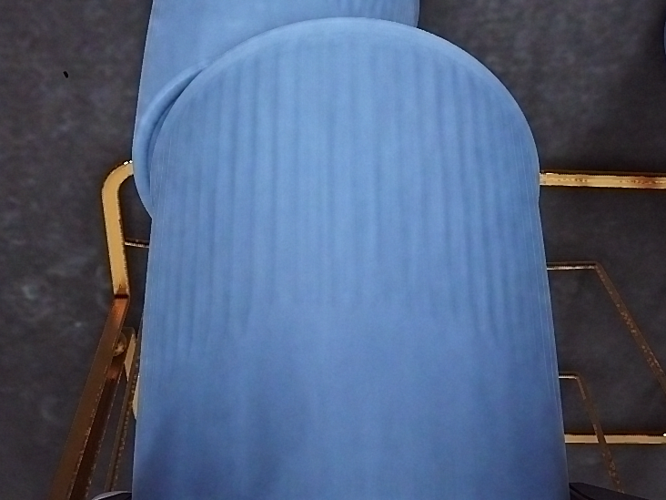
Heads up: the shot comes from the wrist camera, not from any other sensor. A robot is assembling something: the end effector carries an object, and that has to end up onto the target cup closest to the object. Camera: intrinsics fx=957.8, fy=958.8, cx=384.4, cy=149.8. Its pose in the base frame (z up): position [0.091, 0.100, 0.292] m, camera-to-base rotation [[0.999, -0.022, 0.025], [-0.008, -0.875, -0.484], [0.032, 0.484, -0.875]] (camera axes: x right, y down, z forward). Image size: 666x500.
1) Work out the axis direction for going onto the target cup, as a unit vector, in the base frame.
[0.00, 0.00, -1.00]

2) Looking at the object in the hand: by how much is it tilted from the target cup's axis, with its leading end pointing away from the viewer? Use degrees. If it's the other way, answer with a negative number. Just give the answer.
-1.3

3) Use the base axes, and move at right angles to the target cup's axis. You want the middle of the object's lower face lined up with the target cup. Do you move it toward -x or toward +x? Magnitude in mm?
-x, 19 mm

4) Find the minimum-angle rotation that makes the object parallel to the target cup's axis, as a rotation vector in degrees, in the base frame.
[-1, -1, 0]

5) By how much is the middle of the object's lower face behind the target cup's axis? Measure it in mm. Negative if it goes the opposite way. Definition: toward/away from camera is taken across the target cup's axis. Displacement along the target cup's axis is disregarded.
+1

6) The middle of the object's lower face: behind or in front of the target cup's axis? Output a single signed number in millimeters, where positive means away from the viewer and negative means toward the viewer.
+1

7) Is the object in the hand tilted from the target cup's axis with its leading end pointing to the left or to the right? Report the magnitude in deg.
Left, 0.9°

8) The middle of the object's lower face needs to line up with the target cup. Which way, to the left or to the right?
Left

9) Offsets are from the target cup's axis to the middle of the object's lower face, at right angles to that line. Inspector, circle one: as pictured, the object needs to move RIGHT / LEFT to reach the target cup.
Left

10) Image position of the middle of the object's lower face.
(346, 194)

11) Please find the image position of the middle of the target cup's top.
(260, 172)

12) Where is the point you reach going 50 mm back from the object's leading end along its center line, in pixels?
(349, 350)

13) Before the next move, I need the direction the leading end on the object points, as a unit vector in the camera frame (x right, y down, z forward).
[-0.04, -0.50, 0.86]

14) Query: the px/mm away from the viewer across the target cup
3.9

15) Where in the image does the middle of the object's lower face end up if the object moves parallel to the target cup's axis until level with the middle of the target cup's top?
(346, 183)

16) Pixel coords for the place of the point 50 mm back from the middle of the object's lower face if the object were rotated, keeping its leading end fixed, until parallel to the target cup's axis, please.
(346, 345)
